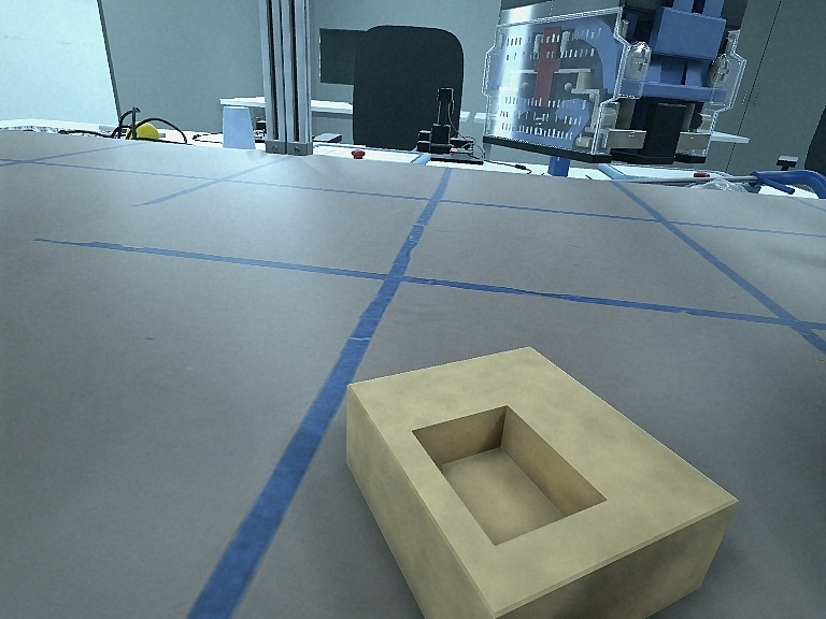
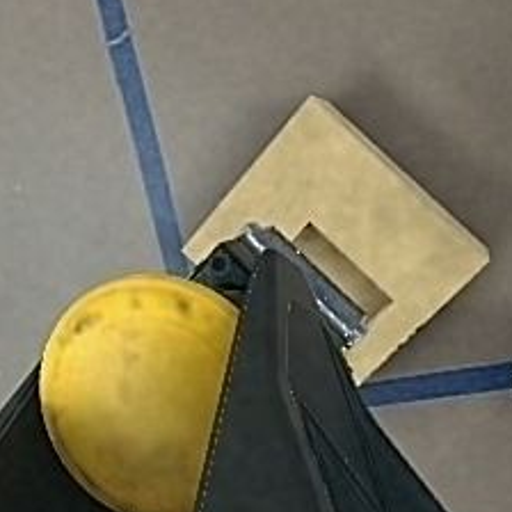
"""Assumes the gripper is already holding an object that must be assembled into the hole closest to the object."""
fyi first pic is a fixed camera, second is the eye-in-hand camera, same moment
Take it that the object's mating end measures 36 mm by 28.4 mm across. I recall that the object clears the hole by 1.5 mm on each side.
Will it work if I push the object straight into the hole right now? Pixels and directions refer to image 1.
No. Move the object 5.2 mm to the left and 9.2 mm toward the viewer. Then guide it straight in.

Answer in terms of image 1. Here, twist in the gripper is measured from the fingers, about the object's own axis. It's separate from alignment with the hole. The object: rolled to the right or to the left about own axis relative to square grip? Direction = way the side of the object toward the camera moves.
Right
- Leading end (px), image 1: [585, 152]
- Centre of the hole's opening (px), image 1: [502, 462]
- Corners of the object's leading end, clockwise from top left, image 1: [478, 142], [577, 144], [710, 165], [597, 165]
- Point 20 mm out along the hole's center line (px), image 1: [514, 395]
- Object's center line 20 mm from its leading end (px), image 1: [607, 38]
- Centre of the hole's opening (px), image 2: [320, 293]
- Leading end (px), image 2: [281, 310]
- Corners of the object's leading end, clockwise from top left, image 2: [268, 220], [372, 319], [293, 397], [196, 303]
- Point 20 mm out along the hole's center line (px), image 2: [308, 305]
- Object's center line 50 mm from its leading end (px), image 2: [212, 361]
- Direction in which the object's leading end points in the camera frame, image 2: [0.31, -0.19, 0.93]
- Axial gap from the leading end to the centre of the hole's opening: 73.3 mm
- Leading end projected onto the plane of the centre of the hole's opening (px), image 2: [333, 266]
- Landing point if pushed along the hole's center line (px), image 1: [527, 444]
